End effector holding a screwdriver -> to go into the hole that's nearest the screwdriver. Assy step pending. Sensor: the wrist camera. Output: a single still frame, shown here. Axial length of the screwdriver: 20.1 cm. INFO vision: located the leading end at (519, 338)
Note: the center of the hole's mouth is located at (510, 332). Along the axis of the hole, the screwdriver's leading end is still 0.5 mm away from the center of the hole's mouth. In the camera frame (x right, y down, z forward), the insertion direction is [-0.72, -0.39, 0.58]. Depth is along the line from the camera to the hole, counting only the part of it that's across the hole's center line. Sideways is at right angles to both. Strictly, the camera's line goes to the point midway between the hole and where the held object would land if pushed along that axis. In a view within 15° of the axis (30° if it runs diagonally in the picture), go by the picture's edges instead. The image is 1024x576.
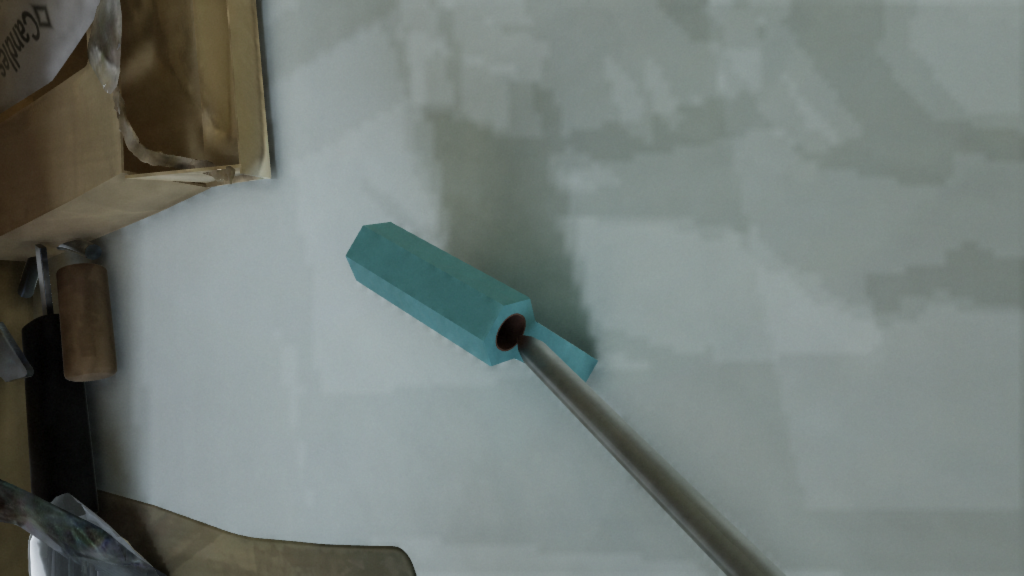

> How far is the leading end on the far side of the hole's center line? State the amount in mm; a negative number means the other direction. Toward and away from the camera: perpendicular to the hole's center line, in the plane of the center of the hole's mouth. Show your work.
Leading end at (519, 338), hole at (510, 332)
Gap along the axis ≈ 0.5 mm
Pushed straight in, it lands at (518, 337)
Its miss has a component of 8.8 px further from the camera
Scale that way ≈ 2.45 px/mm
Offset = 8.8 / 2.45 = 3.6 mm
Answer: 3.6
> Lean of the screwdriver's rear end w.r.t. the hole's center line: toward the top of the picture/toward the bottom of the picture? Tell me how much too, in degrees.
Down, 9°
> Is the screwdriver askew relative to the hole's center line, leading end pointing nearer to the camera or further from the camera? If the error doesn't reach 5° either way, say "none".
Further
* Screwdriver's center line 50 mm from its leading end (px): (641, 463)
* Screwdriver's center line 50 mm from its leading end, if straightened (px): (710, 450)
